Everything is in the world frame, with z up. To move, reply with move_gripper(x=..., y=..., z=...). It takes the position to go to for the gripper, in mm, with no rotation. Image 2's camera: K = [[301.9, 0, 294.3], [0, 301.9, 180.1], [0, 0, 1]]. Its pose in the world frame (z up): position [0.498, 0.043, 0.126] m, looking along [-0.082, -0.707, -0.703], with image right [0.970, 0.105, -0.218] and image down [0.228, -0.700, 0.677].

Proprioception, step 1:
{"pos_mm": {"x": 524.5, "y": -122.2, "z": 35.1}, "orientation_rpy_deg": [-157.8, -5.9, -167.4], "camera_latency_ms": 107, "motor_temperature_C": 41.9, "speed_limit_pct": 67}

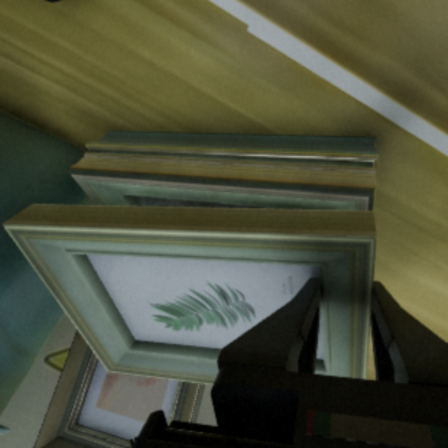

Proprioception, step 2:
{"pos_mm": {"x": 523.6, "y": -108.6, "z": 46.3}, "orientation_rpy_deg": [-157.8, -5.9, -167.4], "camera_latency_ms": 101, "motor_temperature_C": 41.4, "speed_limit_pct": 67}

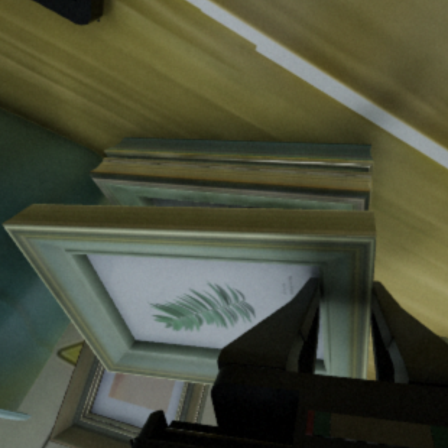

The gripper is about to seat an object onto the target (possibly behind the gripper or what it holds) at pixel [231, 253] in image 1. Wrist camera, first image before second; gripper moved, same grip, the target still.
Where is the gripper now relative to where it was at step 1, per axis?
{"x": -0.9, "y": 13.6, "z": 11.2}
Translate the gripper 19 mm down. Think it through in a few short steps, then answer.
Now at {"x": 523.6, "y": -108.6, "z": 46.3}
Move by {"x": 0.0, "y": 0.0, "z": -19.0}
x: 523.6 + 0.0 = 523.6
y: -108.6 + 0.0 = -108.6
z: 46.3 - 19.0 = 27.3
Answer: move_gripper(x=523.6, y=-108.6, z=27.3)
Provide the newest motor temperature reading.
41.4 C
